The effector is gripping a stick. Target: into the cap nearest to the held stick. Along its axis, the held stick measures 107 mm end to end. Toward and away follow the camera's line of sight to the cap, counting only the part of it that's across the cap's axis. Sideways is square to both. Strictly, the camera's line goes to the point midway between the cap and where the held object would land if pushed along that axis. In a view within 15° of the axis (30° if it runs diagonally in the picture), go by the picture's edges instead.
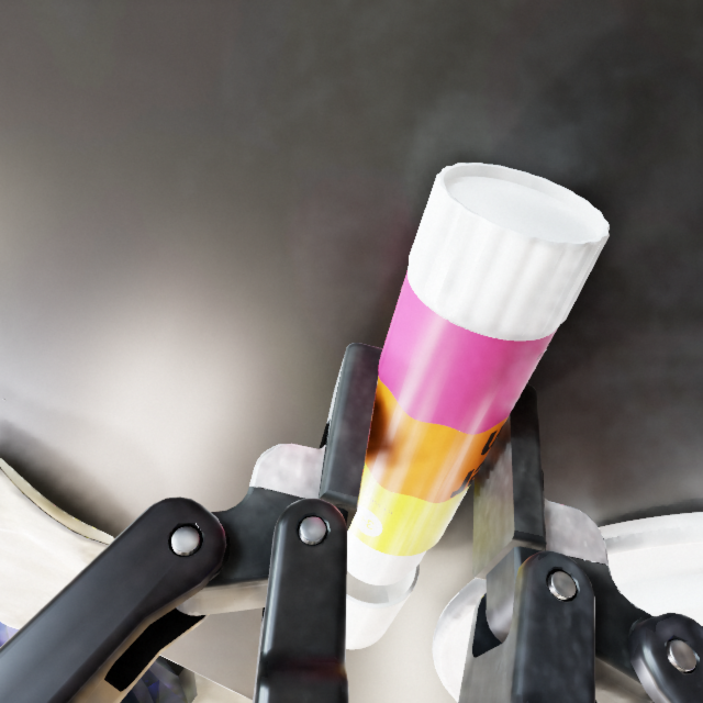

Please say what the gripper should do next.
It's lined up and straight, so slide it straight in.
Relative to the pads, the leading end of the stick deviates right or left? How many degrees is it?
0 degrees
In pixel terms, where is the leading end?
(375, 546)
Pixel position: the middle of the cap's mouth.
(370, 556)
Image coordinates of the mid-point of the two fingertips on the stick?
(432, 389)
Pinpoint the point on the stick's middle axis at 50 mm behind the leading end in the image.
(424, 429)
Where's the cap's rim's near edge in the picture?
(350, 596)
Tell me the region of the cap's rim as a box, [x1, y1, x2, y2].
[323, 513, 416, 603]
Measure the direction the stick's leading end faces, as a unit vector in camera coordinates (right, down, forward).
[-0.20, 0.76, 0.62]
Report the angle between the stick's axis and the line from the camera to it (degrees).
34 degrees
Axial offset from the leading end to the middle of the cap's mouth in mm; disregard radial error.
6 mm
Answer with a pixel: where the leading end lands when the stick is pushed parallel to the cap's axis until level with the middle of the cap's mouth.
(370, 555)
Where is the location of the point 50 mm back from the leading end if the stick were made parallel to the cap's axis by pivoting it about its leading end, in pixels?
(430, 432)
